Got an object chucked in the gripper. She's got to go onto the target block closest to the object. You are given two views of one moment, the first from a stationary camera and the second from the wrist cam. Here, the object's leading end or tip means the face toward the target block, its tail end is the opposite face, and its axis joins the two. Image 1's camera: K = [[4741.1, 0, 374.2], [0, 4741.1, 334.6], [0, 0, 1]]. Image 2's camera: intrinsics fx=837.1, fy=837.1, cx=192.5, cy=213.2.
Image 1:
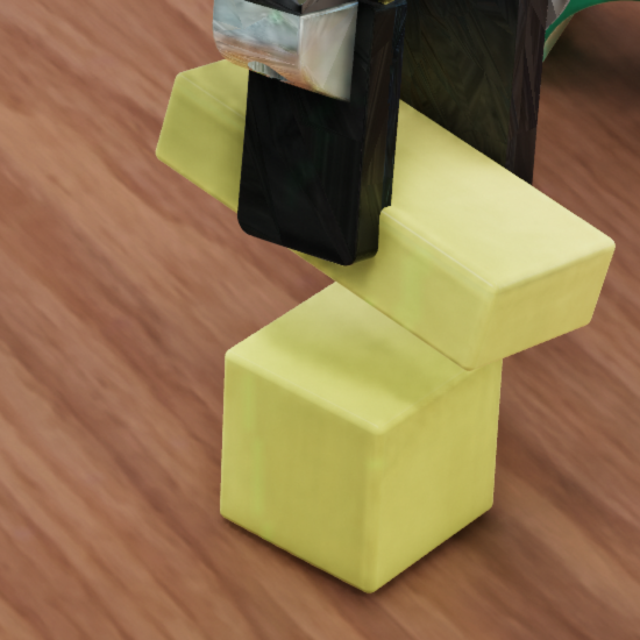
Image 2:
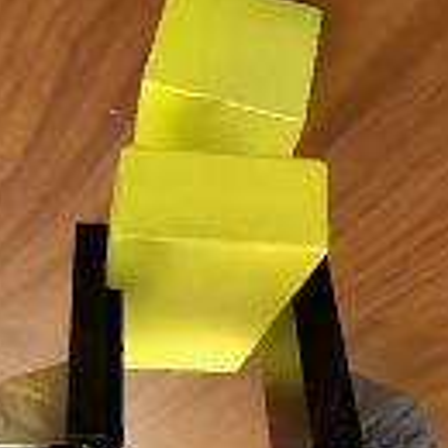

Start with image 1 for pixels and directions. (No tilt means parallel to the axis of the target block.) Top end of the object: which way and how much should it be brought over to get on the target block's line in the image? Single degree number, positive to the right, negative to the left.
-14°

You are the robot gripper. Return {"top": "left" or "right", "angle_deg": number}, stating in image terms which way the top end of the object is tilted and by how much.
{"top": "right", "angle_deg": 14}

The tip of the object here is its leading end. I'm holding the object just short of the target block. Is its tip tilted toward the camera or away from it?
Toward the camera.

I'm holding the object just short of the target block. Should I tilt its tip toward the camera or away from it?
Away from the camera.
